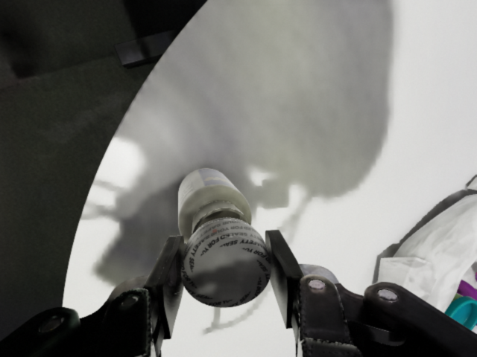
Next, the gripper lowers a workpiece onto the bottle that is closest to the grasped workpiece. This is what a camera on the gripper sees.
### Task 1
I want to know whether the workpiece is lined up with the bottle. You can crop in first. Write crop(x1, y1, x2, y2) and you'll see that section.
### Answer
crop(170, 150, 310, 290)
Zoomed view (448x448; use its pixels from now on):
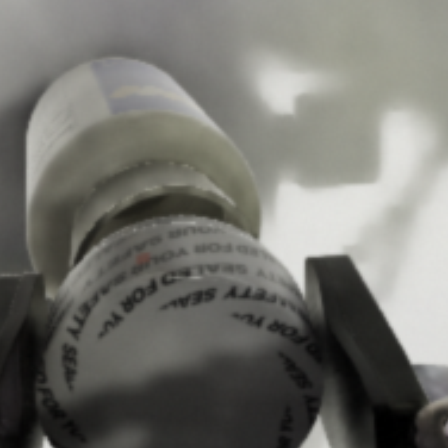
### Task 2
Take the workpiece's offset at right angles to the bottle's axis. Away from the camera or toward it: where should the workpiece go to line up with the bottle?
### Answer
Toward it
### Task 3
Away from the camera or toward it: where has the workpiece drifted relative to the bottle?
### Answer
Away from it
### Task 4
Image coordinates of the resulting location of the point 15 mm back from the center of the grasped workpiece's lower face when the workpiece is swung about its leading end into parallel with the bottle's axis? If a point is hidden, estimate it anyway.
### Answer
(201, 373)
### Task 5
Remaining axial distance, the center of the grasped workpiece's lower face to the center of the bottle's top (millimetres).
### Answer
7.3 mm
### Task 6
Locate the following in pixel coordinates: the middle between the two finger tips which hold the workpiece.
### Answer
(179, 313)
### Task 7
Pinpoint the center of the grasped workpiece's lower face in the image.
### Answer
(179, 317)
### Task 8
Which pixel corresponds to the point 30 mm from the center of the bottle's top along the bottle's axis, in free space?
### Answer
(214, 388)
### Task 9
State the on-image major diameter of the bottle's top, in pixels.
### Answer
199 px
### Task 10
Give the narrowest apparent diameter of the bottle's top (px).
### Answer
173 px
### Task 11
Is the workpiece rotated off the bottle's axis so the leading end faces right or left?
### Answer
Right
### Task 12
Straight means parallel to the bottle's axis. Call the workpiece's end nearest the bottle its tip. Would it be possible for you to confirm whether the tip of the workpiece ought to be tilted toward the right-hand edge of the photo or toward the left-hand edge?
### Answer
It ought to be tilted toward the left-hand edge.
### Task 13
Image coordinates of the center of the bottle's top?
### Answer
(169, 278)
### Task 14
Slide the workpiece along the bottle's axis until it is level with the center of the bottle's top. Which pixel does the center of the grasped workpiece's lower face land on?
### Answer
(170, 294)
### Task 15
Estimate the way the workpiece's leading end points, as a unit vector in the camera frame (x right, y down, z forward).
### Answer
[-0.07, -0.34, 0.94]
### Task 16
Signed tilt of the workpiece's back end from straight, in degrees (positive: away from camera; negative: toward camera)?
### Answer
+3°
